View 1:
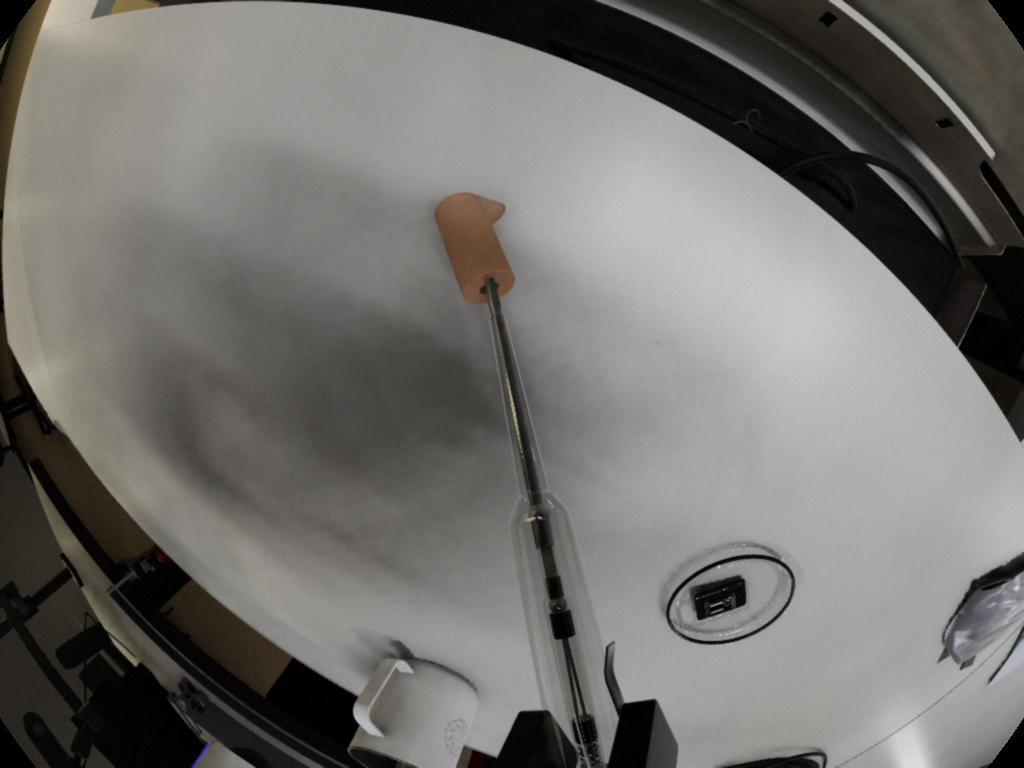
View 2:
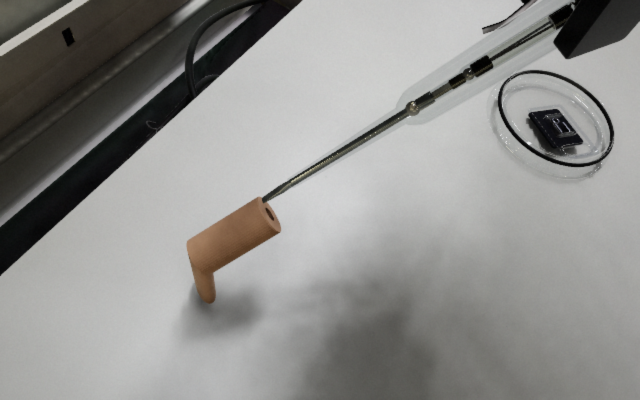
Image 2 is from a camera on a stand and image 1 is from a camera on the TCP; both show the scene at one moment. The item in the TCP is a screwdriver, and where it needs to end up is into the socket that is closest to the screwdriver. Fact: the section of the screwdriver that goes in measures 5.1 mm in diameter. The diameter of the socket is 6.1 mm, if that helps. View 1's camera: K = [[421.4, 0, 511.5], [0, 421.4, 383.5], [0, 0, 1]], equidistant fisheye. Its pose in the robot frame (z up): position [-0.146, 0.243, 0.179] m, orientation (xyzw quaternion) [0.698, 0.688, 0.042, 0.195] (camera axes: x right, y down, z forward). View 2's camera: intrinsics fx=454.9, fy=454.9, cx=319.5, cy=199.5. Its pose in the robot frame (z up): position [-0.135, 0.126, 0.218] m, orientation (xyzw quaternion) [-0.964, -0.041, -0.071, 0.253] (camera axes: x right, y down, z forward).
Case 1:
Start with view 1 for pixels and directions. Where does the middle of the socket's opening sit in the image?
[489, 288]

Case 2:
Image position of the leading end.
[488, 278]

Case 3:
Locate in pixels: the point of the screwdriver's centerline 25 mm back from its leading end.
[505, 354]

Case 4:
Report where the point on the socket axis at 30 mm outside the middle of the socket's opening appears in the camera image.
[524, 376]

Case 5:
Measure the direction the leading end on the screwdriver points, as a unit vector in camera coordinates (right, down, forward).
[-0.19, -0.89, 0.41]

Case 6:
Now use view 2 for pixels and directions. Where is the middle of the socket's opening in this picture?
[269, 214]

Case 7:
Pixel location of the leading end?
[262, 200]

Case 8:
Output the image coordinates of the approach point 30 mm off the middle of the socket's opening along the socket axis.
[334, 174]

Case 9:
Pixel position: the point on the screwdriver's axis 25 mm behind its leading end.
[315, 168]

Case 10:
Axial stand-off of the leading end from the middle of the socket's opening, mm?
2 mm

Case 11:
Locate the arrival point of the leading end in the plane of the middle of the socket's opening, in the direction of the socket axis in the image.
[259, 202]

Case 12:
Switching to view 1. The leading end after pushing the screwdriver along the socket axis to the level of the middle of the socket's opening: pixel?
[487, 274]

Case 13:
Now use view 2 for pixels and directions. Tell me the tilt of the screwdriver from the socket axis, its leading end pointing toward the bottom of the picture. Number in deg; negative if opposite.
0

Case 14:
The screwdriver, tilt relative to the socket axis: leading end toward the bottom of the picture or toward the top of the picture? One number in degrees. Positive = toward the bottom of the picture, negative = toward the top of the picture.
0

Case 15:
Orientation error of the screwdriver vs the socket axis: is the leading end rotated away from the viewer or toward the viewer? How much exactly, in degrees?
Away, 11°

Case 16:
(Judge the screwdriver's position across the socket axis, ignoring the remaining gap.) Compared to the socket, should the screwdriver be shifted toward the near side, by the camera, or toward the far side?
Toward the far side, 5 mm.

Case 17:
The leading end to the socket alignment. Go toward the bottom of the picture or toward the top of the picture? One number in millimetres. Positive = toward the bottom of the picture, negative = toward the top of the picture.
6

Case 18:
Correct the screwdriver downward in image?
Yes

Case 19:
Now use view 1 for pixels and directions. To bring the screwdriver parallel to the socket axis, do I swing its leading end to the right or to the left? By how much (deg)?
Left, 7°

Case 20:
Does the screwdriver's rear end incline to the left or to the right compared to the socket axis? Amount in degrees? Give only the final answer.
Left, 7°
